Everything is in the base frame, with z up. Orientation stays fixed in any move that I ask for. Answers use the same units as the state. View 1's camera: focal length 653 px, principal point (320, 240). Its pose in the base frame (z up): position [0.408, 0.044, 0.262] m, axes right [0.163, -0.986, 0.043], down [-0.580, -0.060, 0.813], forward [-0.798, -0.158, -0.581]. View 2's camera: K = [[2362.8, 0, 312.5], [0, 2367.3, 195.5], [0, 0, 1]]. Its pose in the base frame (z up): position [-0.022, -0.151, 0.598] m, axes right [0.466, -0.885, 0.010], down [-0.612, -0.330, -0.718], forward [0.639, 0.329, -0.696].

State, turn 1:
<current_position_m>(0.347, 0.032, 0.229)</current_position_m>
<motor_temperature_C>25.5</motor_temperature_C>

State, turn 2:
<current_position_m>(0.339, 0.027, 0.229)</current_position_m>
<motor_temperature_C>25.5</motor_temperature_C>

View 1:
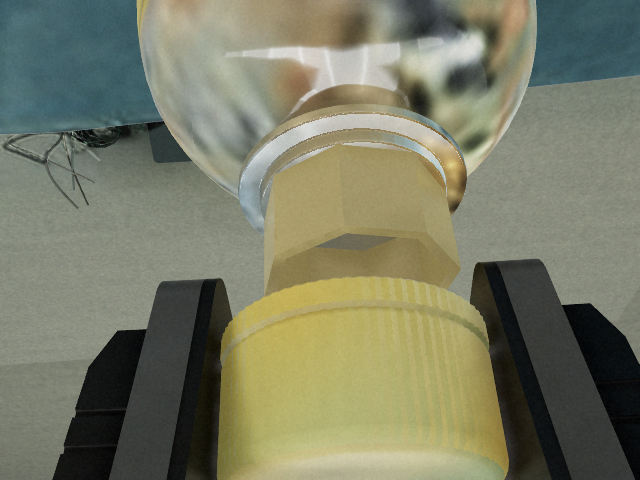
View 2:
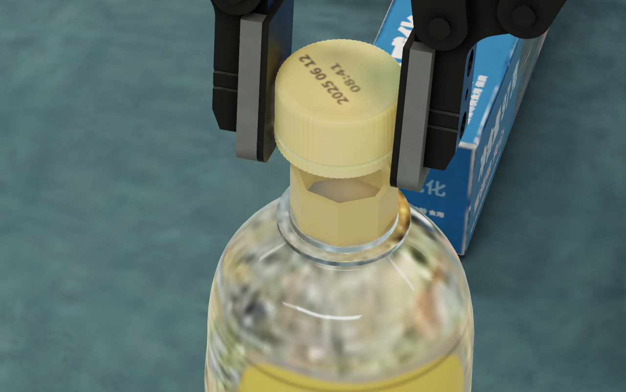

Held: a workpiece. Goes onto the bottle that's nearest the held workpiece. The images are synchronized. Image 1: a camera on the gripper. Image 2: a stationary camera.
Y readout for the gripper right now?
0.027
